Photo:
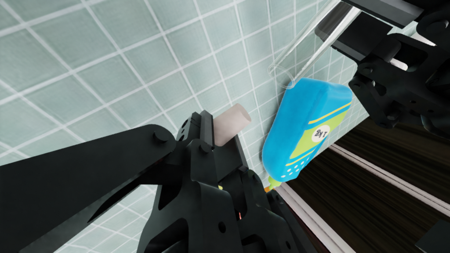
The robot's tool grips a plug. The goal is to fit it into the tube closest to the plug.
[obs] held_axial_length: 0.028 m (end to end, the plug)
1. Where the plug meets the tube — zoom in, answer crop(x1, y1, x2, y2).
crop(170, 30, 320, 180)
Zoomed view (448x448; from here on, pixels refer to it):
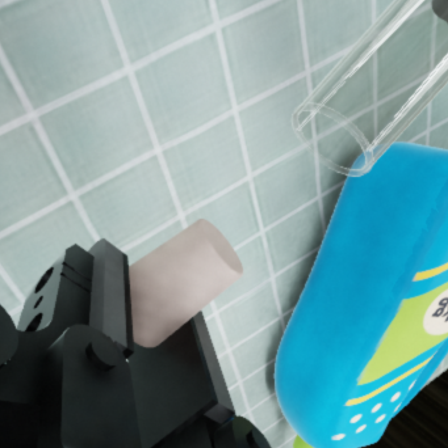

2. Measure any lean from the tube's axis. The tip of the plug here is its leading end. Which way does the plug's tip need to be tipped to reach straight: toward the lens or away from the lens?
Away from the lens, by 20°.

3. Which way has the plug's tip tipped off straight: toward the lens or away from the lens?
Toward the lens, by 20°.

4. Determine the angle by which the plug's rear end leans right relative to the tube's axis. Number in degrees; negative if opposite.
-12

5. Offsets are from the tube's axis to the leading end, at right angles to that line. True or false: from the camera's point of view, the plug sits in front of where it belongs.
False

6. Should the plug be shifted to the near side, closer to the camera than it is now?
Yes

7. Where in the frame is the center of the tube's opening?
[328, 143]

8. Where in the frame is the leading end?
[222, 245]

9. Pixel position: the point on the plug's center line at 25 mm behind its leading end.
[140, 307]

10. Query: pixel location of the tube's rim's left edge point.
[296, 116]

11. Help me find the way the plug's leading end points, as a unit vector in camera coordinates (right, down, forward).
[0.74, -0.55, -0.39]

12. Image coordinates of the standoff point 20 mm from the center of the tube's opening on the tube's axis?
[261, 217]

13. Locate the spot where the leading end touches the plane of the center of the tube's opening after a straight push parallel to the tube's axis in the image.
[315, 143]

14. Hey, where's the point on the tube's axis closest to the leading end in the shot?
[231, 250]

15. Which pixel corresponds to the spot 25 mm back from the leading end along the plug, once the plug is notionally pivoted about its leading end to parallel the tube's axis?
[146, 331]

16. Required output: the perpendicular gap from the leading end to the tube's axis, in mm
4.2 mm

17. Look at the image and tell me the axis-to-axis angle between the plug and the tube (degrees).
23°
